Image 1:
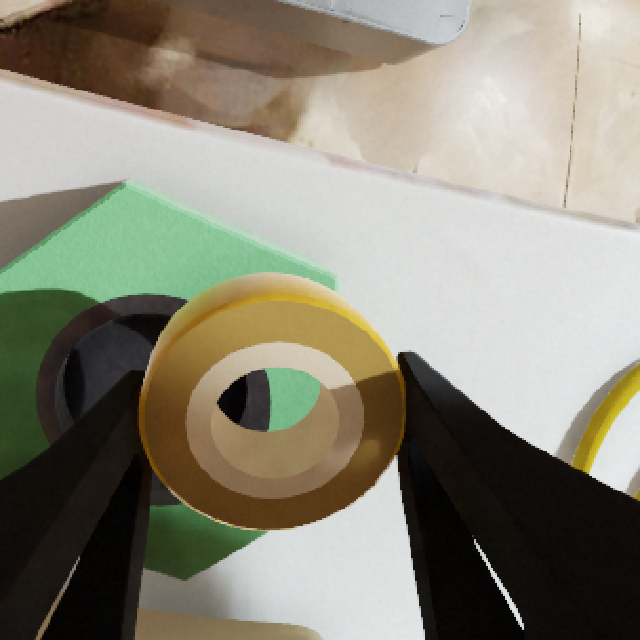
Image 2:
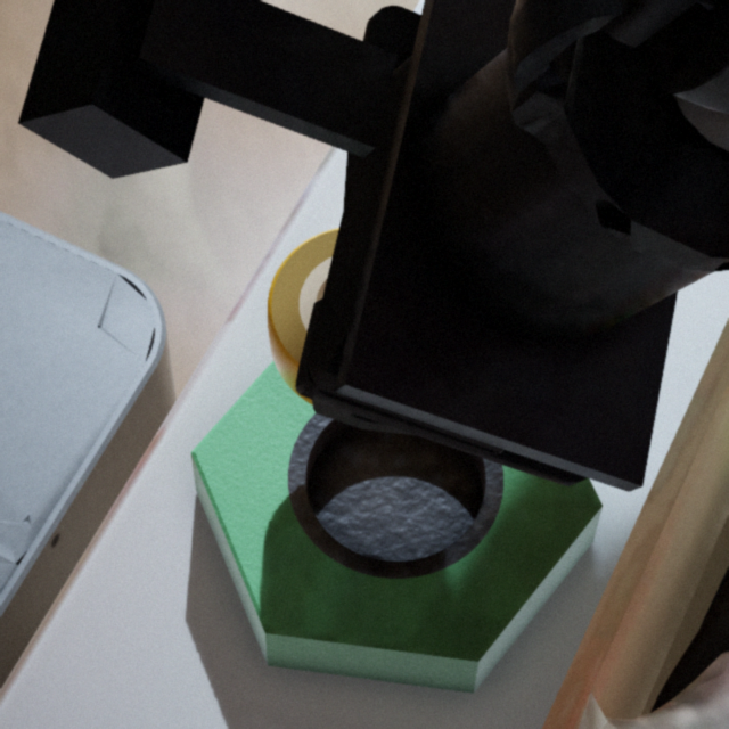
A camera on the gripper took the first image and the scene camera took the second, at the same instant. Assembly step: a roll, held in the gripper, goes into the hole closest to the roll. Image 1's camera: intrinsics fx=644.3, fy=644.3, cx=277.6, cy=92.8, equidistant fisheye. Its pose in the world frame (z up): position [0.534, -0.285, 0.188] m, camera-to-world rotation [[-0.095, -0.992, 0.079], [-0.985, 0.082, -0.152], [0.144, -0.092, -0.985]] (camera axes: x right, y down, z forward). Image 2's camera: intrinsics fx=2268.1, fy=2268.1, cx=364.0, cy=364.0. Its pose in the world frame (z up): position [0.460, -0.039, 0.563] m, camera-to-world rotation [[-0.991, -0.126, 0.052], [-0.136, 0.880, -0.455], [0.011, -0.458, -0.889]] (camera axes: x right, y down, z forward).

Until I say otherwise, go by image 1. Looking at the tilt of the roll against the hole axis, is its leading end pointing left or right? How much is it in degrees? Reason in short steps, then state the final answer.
Leading end at (266,383)
10 mm back along its center line: (271,404)
If it were straight, that would be at (274,403)
The difference has a component of 3.2 px left
At about 5.93 px/mm, that's 3.2 / 5.93 = 0.5 mm
Its tail end leans asin(0.5 / 10) = 3° that way, so its leading end points right
=> right, 3 deg
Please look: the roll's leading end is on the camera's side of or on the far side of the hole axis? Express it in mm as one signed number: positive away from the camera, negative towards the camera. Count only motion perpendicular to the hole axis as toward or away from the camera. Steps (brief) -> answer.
Image 1: leading end at (266,383), hole at (152,406)
Image 2: leading end at (357,337), hole at (395,477)
Let g be the gap along the axis, d the offset away from image 1's camera, and s the offset to the right in image 1
s ≈ 23.4 mm
In image 1 it looks -6.5 mm out along the axis: 0.39 g + 0.9 d - 0.18 s = -6.5
In image 2 it looks 33.6 mm out along the axis: 0.41 g - 0.1 d + 0.9 s = 33.6
Solving: g = 27.1 mm, d = -14.3 mm
=> -14.3
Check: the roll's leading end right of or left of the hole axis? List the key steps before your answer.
Leading end at (266,383), hole at (152,406)
Gap along the axis ≈ 26.7 mm
Pushed straight in, it lands at (251,343)
Its miss has a component of 104.6 px right
Scale that way ≈ 4.48 px/mm
Offset = 104.6 / 4.48 = 23.3 mm
=> right
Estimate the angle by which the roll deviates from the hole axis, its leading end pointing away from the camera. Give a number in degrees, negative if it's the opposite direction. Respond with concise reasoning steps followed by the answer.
Leading end at (266,383)
10 mm back along its center line: (271,404)
If it were straight, that would be at (274,403)
The difference has a component of 0.3 px away from the camera
At about 5.29 px/mm, that's 0.3 / 5.29 = 0.1 mm
Its tail end leans asin(0.1 / 10) = 1° that way, so its leading end points towards the camera
=> -1
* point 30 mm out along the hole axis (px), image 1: (146,466)
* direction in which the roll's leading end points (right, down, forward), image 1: [-0.09, 0.08, 0.99]
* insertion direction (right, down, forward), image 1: [-0.14, 0.09, 0.99]
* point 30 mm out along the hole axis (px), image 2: (398,425)
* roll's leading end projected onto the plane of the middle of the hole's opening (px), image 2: (357,386)
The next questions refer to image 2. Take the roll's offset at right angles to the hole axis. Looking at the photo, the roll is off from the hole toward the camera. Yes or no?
No
